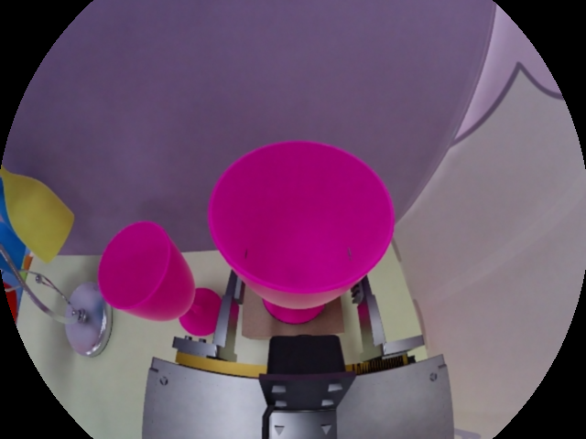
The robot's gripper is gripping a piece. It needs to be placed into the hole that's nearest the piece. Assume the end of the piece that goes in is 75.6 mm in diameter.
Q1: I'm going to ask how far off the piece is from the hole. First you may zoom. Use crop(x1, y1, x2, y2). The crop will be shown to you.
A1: crop(180, 160, 410, 390)
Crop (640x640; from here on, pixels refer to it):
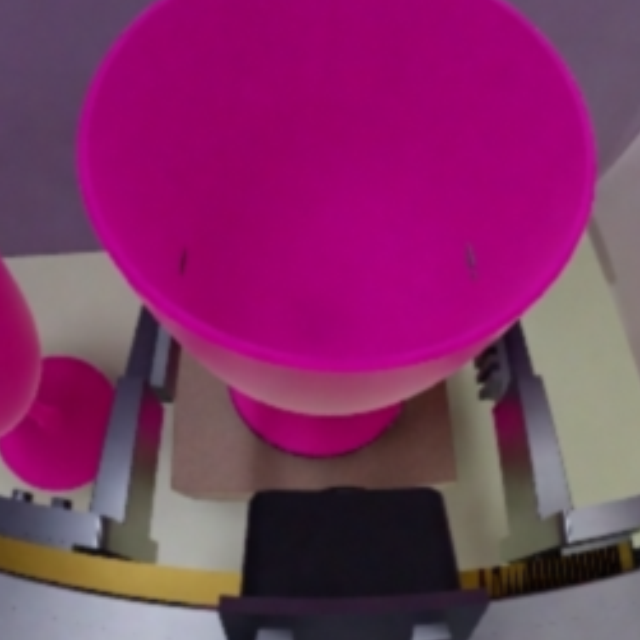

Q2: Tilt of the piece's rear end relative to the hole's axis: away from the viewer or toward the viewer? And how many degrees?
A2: 4 degrees toward

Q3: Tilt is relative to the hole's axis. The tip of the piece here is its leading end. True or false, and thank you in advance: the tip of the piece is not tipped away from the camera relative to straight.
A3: False

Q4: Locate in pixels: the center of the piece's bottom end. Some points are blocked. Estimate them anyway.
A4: (319, 366)

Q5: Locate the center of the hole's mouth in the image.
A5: (318, 368)

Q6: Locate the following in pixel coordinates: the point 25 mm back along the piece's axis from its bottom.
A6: (320, 351)

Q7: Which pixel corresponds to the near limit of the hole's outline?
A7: (306, 457)

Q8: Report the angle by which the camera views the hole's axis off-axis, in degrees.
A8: 17

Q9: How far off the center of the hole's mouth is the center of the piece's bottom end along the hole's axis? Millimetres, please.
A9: Unclear at this size: probably 0 to 12 mm. A closer look would settle it.

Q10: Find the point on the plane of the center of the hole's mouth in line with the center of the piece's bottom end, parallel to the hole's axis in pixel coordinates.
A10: (318, 368)

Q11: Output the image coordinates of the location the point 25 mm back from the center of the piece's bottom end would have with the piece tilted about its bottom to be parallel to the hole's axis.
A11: (321, 346)
